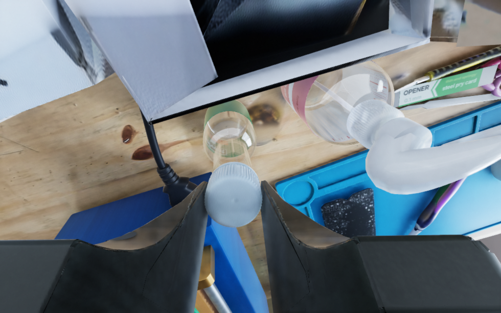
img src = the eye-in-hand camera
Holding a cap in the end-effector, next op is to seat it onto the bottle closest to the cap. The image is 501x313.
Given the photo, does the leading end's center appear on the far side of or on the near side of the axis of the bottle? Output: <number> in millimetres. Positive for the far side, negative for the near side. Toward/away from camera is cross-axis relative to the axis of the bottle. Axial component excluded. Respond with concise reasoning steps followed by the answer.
Leading end at [234, 186], bottle at [232, 168]
Gap along the axis ≈ 18.6 mm
Pushed straight on, it lands at [232, 169]
Its miss has a component of 1.0 px to the far side
Scale that way ≈ 1.22 px/mm
Offset = 1.0 / 1.22 = 0.8 mm
Answer: 0.8
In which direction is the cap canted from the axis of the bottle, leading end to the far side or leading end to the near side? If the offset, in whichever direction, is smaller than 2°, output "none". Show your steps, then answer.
If it were straight, the cap would be seen about 37° from end-on
It's seen about 22° from end-on
Its tail end leans 37 - 22 = 15° to the near side, so its leading end points to the far side
Answer: Far side
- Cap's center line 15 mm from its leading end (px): [233, 196]
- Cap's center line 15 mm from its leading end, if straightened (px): [236, 201]
